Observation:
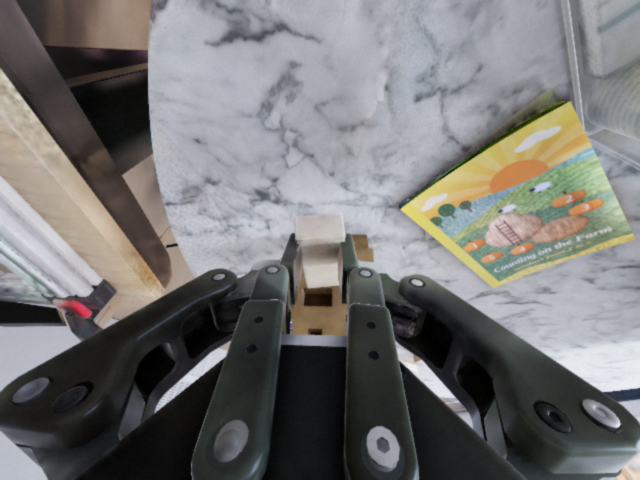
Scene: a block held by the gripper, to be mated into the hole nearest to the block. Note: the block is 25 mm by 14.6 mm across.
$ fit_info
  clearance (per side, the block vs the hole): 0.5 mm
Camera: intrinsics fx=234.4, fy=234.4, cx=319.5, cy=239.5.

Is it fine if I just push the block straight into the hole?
No. Twist the block 7.6 deg clockwise, as seen from its tail end. Shift the block 8 mm to the left and 7 mm nearer to the camera. Then push it straight in.
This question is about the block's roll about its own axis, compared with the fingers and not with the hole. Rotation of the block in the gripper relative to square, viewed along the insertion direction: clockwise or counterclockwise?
Counterclockwise
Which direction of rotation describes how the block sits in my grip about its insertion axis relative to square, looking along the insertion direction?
Counterclockwise
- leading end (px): (322, 278)
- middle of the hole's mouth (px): (316, 296)
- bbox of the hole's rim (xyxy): [300, 287, 332, 306]
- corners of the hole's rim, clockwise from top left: (302, 287), (332, 288), (331, 306), (300, 305)
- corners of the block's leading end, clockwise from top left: (306, 271), (337, 268), (339, 285), (307, 288)
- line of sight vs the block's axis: 20.4 deg
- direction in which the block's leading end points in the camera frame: [0.03, 0.49, 0.87]
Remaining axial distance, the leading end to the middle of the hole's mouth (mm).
Can't tell exactly from this far: roughly 8 to 29 mm. A closer look would settle it.
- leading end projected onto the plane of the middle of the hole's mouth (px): (324, 286)
